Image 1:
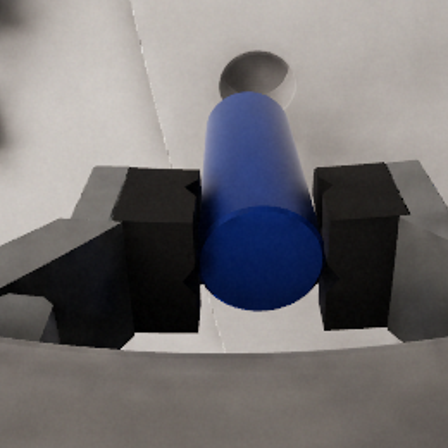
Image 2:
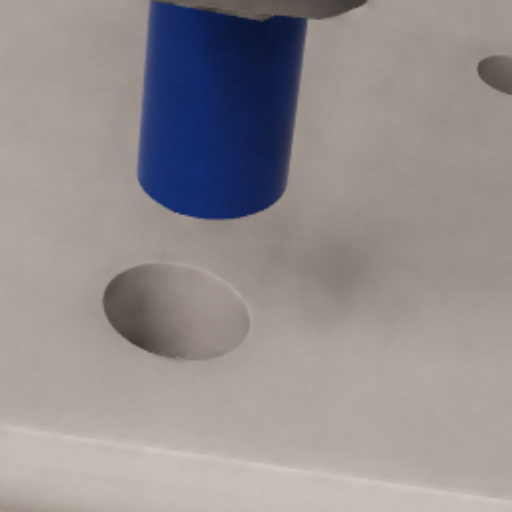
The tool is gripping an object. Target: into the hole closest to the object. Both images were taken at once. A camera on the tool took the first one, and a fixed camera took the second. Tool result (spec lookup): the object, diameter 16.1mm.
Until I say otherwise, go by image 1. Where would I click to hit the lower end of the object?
(247, 130)
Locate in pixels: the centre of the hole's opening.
(257, 86)
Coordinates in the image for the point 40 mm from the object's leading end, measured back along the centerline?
(257, 229)
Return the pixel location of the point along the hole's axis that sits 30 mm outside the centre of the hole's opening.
(265, 150)
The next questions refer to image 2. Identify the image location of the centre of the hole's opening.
(177, 309)
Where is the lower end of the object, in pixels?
(211, 178)
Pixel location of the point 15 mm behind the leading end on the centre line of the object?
(223, 58)
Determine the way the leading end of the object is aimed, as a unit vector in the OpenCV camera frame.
[0.00, 0.73, 0.68]
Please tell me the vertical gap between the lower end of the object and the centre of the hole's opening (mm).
21.0 mm
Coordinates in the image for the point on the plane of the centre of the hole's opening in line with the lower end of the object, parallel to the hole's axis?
(175, 325)
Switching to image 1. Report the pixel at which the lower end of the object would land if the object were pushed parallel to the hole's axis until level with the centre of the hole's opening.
(244, 88)
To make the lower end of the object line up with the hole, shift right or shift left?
Right
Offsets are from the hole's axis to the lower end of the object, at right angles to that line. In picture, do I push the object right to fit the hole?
Yes
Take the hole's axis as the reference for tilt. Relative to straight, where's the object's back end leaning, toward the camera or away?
It's leaning toward the camera.
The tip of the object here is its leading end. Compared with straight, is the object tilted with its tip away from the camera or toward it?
It's tilted with its tip away from the camera.
